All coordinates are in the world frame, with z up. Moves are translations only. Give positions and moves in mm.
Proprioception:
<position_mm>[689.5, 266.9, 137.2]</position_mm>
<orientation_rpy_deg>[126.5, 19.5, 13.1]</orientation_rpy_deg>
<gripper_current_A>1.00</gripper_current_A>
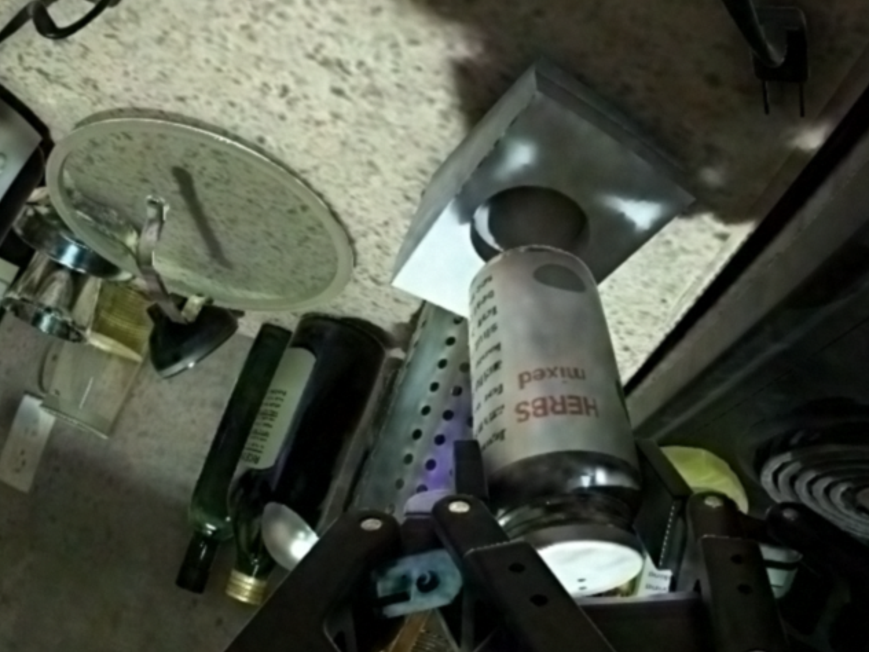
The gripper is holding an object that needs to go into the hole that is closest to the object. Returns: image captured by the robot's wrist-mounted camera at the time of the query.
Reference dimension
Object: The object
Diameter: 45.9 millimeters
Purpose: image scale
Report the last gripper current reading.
1.00 A

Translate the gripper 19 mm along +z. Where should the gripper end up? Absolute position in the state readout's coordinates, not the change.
[689.5, 266.9, 156.2]
